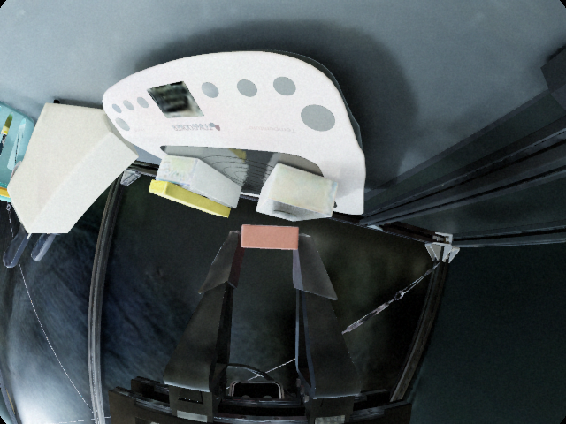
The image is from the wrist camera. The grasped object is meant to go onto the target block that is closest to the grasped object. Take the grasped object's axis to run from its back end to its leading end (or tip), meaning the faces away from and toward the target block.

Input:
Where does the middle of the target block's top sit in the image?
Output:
[285, 214]
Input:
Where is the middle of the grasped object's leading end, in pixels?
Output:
[270, 225]
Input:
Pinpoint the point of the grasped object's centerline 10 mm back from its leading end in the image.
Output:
[269, 242]
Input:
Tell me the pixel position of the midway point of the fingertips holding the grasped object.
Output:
[270, 228]
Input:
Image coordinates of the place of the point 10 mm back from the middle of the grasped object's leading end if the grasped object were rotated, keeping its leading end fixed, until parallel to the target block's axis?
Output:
[266, 241]
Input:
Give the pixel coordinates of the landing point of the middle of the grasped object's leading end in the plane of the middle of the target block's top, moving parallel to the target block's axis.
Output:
[274, 208]
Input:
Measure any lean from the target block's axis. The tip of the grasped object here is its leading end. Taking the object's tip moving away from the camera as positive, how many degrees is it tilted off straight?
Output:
-4°
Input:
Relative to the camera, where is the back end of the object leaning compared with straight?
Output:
Away from the camera
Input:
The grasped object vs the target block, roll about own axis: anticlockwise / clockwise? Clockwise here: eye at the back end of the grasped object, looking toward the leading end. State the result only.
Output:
Anticlockwise
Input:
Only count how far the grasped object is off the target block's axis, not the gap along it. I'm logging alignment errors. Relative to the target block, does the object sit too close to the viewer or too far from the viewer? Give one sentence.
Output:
It sits too close to the viewer.
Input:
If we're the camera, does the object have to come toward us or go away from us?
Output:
away from us
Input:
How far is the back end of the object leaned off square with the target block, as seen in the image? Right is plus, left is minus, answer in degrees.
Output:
12°
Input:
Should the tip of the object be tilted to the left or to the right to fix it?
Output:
The tip should be tilted to the right.
